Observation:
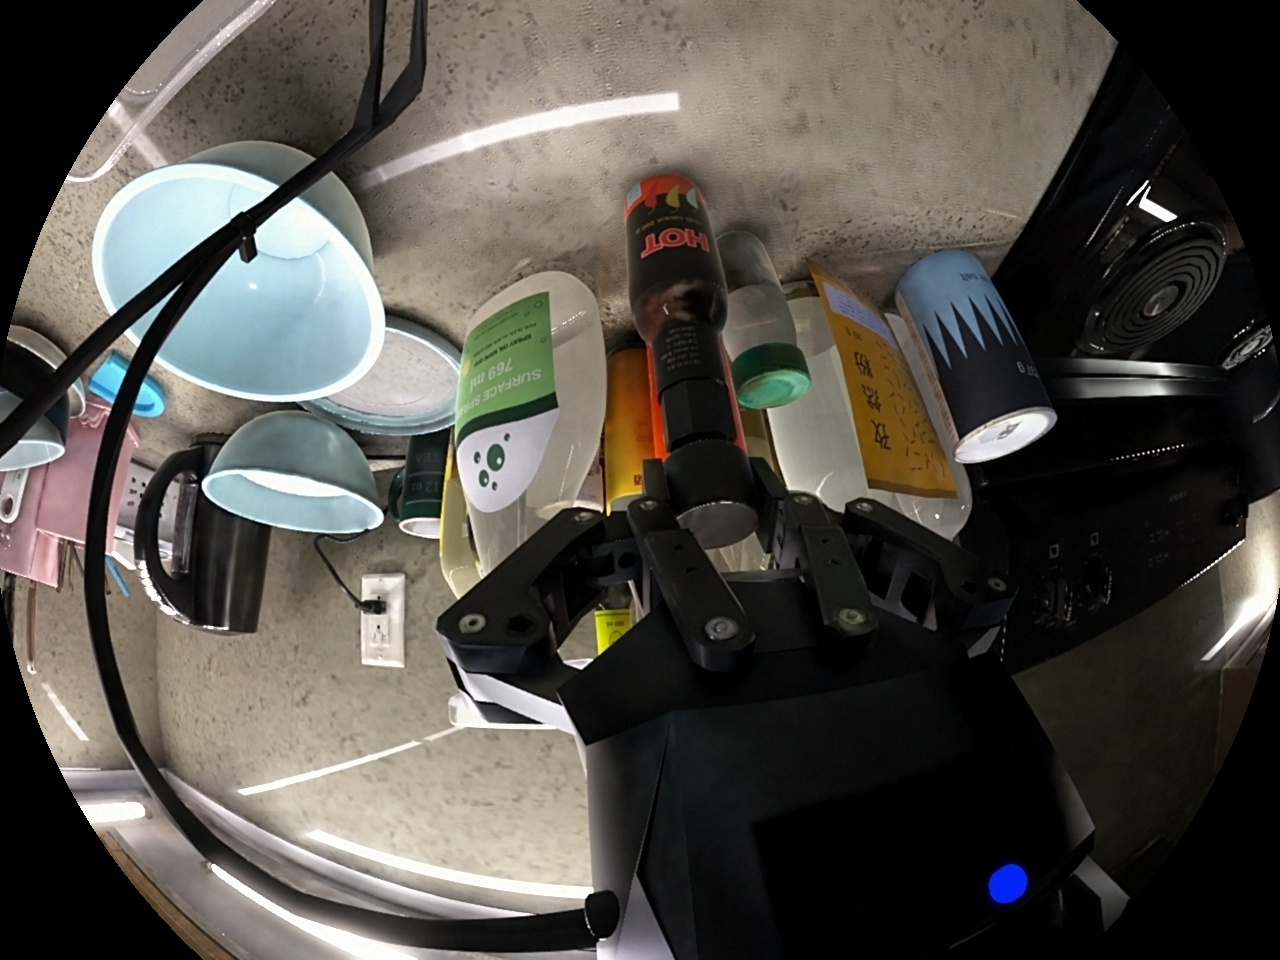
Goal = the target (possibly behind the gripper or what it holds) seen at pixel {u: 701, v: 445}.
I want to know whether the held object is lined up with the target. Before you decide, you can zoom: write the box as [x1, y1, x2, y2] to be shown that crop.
[600, 360, 790, 550]
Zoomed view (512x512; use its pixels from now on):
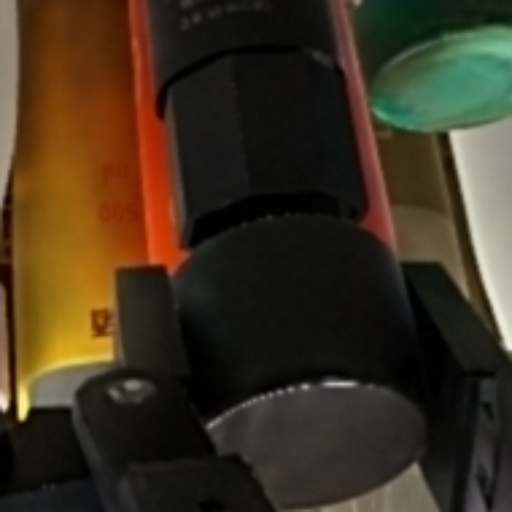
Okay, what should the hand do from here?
Tilt the held object's tail end 2.0° left and 18.0° away from the camera, pivoting on its leading end. Shift the held object 3.8 mm away from the camera. Then push it straight on.
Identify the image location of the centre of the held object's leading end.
[281, 296]
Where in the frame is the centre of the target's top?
[272, 229]
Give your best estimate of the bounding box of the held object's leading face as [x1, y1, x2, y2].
[160, 212, 400, 367]
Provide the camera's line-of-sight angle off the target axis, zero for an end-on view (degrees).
66.9
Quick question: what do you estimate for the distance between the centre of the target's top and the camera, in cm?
17.6 cm
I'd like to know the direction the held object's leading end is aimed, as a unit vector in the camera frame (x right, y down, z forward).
[-0.06, -0.79, 0.61]
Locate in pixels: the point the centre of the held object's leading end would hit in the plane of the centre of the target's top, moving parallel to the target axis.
[270, 218]
